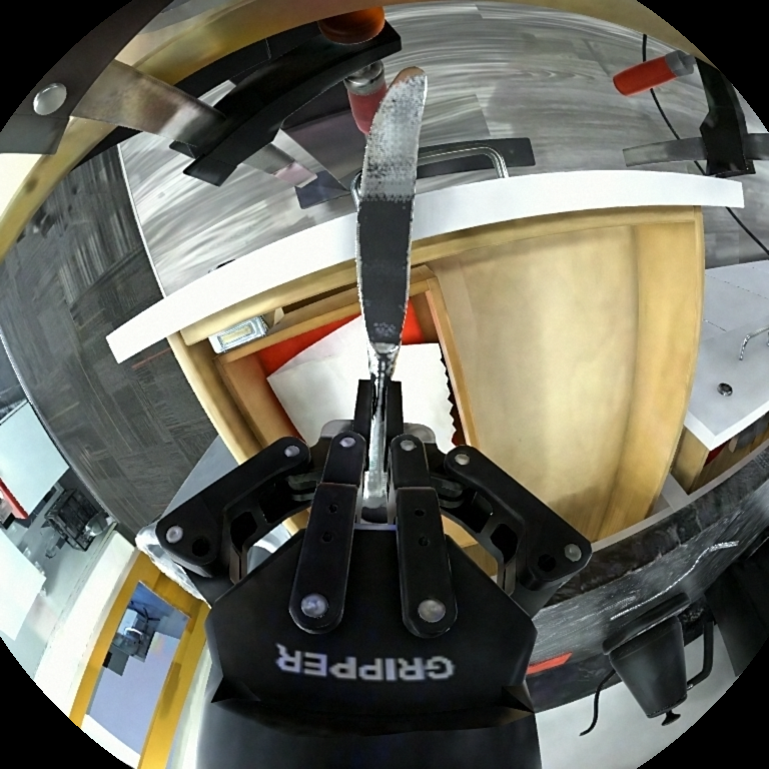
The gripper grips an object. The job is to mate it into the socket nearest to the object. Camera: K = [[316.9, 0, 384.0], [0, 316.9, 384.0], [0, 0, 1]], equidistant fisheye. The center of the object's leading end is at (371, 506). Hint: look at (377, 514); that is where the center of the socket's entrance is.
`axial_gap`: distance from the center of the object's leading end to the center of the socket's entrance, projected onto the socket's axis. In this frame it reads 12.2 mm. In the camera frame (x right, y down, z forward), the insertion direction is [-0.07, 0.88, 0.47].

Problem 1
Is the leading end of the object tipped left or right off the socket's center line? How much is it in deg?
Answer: 0°
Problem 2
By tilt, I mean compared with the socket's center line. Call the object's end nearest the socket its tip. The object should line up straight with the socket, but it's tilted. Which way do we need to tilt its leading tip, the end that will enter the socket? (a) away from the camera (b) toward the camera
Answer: b
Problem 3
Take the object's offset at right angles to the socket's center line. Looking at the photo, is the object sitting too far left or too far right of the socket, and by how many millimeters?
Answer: Too far left, 4 mm
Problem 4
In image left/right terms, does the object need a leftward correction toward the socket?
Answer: No
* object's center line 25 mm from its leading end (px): (373, 482)
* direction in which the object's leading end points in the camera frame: [-0.07, 0.84, 0.55]
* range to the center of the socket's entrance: 22.5 cm
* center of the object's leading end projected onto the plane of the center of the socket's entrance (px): (371, 517)
